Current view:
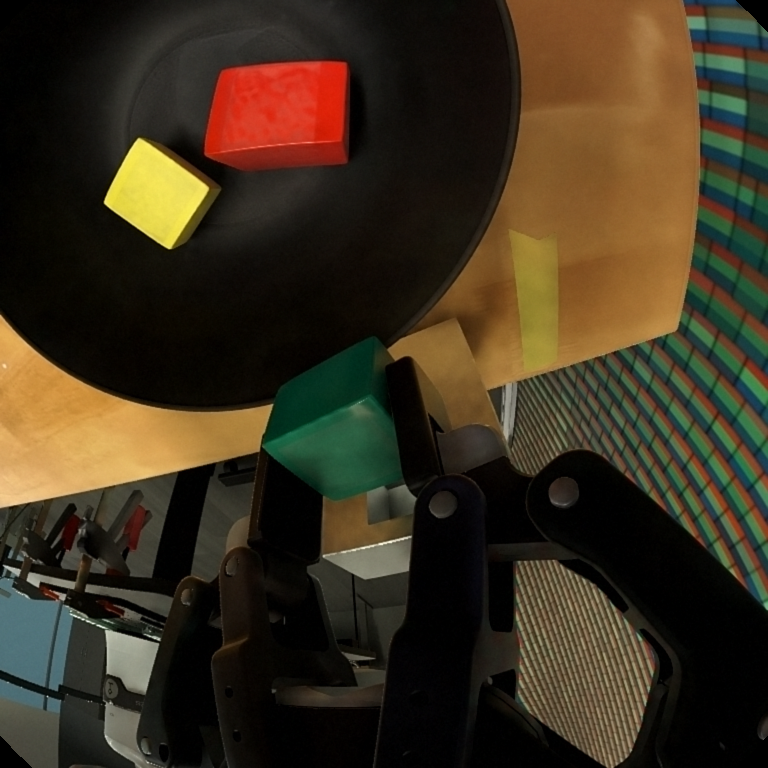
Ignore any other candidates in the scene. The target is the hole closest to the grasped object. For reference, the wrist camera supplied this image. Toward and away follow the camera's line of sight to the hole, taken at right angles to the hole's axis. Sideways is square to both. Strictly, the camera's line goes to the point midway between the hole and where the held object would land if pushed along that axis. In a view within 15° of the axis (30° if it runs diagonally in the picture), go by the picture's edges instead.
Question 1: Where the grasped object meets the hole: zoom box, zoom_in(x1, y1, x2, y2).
zoom_in(280, 350, 510, 580)
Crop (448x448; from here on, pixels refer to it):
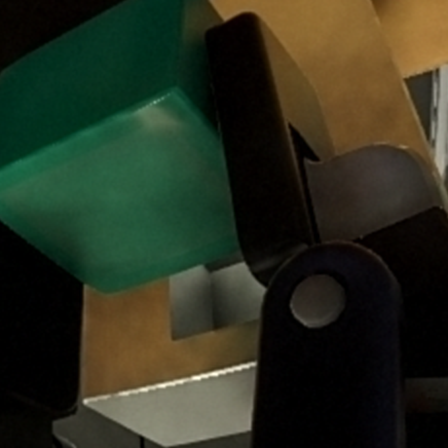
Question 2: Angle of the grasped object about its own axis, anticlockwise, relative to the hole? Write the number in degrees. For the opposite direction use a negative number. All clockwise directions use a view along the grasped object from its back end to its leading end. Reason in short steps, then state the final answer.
Across its leading end, its midline runs from (111, 244) to (302, 169)
Matched to the hole, that would run from (111, 244) to (302, 168)
So it's rolled about 0°
Final answer: 0
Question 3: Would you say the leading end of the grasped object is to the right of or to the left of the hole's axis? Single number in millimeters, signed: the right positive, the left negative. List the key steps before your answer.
Leading end at (202, 209), hole at (261, 253)
Gap along the axis ≈ 17.1 mm
Pushed straight in, it lands at (241, 258)
Its miss has a component of 19.2 px to the left
Scale that way ≈ 5.65 px/mm
Offset = 19.2 / 5.65 = 3.4 mm
Final answer: -3.4
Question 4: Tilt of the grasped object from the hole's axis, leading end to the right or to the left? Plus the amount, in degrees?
4° right
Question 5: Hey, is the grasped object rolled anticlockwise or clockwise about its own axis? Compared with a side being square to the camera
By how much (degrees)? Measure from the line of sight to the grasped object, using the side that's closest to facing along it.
30° clockwise
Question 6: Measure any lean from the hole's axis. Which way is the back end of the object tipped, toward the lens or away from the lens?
Away from the lens
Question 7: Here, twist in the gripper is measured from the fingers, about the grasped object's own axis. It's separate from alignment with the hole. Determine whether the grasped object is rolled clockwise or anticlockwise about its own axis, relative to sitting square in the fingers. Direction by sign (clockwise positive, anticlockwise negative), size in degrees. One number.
1
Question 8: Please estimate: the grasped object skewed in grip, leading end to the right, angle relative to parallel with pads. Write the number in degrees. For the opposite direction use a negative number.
-1
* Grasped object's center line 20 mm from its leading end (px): (131, 134)
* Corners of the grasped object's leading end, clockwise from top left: (114, 193), (292, 117), (313, 229), (108, 302)
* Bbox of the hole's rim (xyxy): [165, 165, 376, 341]
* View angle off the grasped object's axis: 47°
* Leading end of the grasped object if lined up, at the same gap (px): (224, 203)
